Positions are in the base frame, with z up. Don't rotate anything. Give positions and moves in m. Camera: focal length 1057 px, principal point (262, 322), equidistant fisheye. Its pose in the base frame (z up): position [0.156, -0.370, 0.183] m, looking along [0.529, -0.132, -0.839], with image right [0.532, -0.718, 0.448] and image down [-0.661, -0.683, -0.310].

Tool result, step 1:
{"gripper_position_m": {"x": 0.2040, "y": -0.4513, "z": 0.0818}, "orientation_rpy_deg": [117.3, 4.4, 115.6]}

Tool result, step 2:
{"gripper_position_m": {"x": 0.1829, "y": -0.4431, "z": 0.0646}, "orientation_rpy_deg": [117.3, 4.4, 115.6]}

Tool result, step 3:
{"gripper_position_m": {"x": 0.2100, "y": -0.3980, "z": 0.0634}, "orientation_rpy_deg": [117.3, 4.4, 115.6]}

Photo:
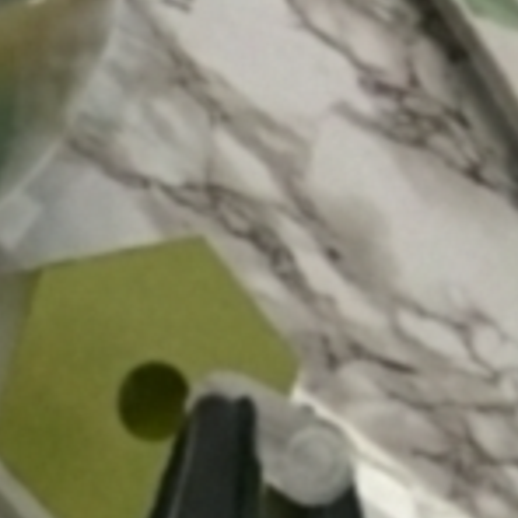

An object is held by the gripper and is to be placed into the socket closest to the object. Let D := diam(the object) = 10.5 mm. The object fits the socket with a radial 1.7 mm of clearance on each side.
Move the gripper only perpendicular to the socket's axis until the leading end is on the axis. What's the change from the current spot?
{"x": 0.0025, "y": -0.0043, "z": -0.0006}
